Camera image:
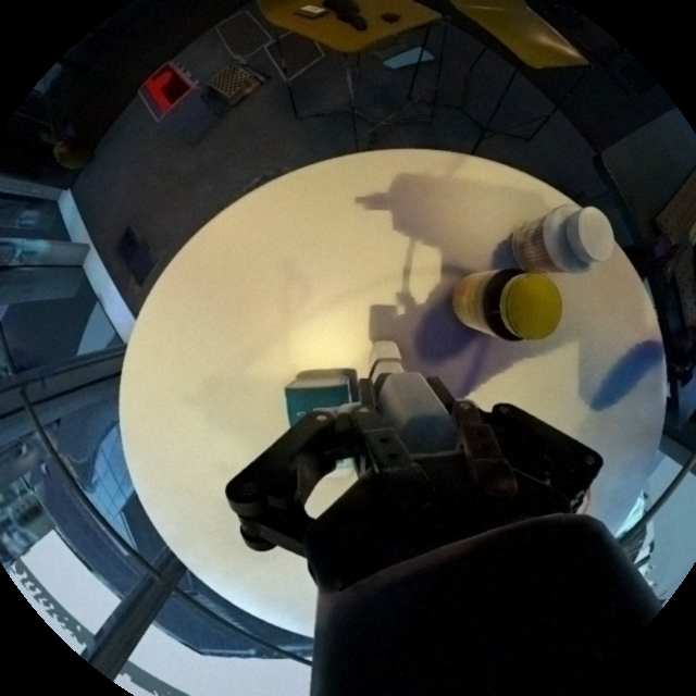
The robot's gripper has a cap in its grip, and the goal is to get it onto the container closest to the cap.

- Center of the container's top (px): (390, 405)
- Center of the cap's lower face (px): (402, 411)
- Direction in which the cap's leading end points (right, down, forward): [-0.04, -0.28, 0.96]
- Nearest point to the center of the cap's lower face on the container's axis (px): (391, 414)
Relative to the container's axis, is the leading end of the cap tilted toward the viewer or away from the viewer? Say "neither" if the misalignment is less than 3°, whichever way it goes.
Toward
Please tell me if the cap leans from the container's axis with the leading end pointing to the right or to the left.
Left
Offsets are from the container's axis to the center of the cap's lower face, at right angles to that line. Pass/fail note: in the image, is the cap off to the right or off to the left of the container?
Off to the right
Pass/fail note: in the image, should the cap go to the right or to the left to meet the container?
To the left
